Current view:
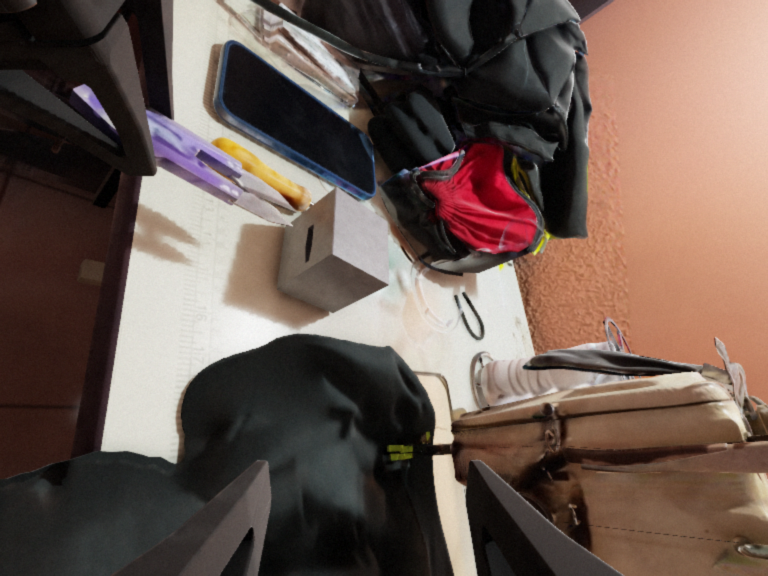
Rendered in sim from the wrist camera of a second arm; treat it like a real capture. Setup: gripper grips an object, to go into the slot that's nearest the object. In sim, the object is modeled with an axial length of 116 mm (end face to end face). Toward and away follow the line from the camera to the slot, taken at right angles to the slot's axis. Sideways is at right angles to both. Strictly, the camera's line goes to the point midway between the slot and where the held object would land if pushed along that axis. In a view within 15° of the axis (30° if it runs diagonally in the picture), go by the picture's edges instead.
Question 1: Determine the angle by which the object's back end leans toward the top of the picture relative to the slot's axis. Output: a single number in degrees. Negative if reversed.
1
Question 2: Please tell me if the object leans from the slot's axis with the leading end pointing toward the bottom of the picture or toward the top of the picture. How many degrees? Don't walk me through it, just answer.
down, 1°
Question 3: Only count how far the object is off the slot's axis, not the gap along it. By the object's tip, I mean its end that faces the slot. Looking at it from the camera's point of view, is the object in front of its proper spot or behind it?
front
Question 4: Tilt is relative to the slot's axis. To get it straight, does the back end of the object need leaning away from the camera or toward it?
Toward the camera
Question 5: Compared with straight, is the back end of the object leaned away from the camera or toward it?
Away from the camera
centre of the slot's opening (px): (308, 243)
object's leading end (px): (294, 219)
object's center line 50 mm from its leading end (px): (217, 174)
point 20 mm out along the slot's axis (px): (284, 230)
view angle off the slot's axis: 63°
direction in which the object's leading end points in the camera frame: [0.71, 0.39, 0.58]
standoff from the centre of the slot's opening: 0.023 m
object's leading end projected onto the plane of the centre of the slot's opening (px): (323, 236)
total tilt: 4°
